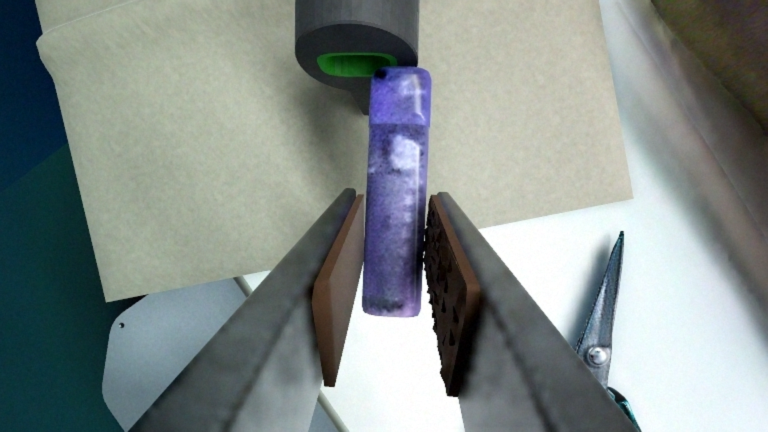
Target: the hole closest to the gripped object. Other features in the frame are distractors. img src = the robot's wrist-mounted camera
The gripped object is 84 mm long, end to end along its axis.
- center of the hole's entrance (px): (357, 65)
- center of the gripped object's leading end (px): (401, 73)
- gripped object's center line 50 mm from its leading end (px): (395, 217)
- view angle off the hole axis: 62 degrees
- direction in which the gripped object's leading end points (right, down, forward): [0.04, -1.00, -0.03]
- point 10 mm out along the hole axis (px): (357, 95)
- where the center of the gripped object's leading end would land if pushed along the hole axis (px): (401, 70)
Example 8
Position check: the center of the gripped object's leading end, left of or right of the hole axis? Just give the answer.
right
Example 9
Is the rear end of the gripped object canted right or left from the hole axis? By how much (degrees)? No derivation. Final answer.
left, 1 degree
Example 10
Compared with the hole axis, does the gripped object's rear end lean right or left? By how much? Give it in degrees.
left, 1 degree
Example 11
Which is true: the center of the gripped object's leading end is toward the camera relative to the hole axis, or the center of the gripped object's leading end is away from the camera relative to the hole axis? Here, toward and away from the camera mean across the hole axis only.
away
